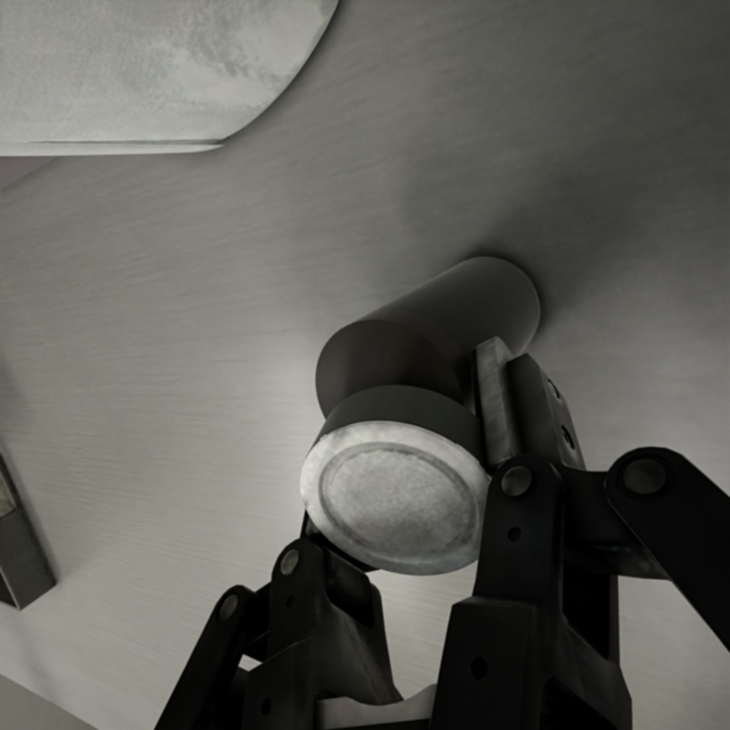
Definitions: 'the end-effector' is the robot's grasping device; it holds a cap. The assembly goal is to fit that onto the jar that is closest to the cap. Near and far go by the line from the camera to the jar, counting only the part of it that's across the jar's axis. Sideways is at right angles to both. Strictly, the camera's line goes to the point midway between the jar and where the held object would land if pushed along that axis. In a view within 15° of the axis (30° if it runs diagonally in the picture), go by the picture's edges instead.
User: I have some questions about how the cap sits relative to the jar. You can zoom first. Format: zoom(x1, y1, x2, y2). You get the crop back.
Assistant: zoom(160, 300, 570, 710)
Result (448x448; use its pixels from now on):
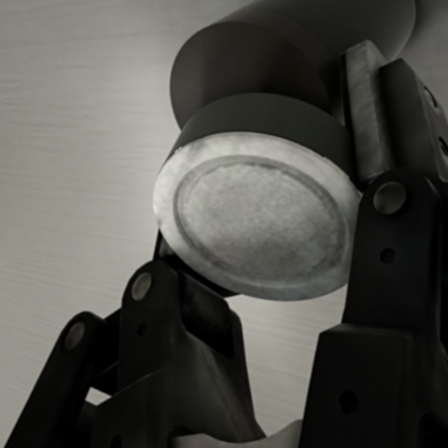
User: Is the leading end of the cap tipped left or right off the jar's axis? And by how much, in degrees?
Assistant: left, 16°
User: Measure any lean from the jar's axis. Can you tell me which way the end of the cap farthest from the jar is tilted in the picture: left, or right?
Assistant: Right
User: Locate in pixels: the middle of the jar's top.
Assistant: (245, 108)
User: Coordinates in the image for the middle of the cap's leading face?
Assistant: (270, 178)
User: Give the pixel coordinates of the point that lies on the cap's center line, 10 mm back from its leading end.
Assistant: (260, 214)
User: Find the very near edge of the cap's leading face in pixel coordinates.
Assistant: (334, 117)
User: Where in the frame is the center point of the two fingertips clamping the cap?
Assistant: (291, 102)
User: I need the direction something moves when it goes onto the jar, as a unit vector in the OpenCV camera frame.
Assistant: [0.48, -0.34, 0.81]
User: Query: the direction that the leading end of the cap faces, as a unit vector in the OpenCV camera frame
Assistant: [0.25, -0.50, 0.83]
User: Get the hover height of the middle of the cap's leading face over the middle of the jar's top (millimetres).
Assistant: 12.6 mm
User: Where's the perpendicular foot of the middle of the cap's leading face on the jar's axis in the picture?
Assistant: (217, 133)
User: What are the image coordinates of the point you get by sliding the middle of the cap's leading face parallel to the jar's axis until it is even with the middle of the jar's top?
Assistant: (294, 150)
